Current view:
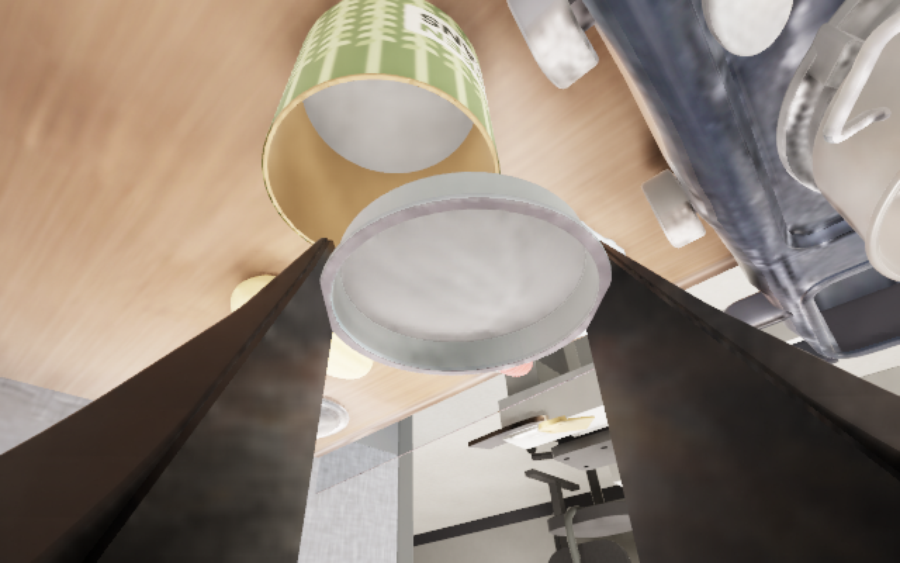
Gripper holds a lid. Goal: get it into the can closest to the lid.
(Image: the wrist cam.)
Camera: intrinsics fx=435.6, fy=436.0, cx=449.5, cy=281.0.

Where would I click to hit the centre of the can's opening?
[385, 189]

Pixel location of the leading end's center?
[462, 272]

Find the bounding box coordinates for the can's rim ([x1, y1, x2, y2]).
[268, 80, 495, 263]

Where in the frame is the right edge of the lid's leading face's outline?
[583, 270]

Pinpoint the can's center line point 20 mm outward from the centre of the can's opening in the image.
[382, 242]

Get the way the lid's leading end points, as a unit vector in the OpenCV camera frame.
[-0.05, -0.78, 0.63]

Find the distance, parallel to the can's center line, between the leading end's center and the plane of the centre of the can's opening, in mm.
27.9 mm

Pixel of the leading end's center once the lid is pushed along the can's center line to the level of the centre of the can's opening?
[455, 196]

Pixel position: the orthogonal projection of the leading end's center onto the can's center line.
[380, 266]

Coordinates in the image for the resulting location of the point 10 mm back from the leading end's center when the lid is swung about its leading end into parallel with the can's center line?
[466, 305]

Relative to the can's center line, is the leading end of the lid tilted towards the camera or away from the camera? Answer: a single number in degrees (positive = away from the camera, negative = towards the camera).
-1

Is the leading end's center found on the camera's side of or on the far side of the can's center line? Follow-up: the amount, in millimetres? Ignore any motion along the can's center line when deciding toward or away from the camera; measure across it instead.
Far side, 2.7 mm

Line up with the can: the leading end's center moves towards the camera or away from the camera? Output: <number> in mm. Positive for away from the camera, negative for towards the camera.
-2.7
